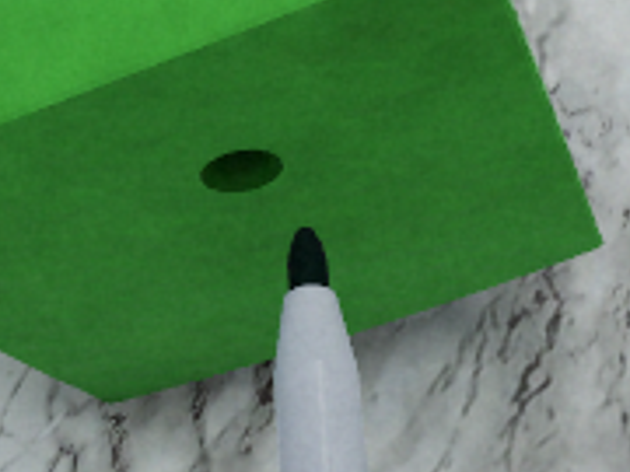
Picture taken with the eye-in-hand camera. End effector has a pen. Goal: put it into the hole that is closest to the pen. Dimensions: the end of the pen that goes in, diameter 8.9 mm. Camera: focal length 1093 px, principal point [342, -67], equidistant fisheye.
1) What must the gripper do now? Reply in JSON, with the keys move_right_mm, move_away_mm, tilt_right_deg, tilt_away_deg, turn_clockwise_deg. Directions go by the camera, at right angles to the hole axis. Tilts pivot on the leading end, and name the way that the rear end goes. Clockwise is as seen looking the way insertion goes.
{"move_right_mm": -5.8, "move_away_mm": 1.3, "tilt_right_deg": 7, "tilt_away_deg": 4, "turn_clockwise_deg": 0}
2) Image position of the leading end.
[304, 226]
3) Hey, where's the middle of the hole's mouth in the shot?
[241, 171]
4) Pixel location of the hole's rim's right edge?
[282, 164]
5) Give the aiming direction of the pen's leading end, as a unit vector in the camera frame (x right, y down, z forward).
[-0.08, -0.69, 0.71]
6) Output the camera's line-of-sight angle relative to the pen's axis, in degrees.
60°
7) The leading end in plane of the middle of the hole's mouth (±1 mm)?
no
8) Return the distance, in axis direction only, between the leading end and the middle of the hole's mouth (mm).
9.2 mm
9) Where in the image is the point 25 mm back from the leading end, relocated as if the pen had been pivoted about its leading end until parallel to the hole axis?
[351, 438]
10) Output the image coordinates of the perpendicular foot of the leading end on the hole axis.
[254, 241]
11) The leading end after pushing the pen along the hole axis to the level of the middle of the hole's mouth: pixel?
[289, 157]
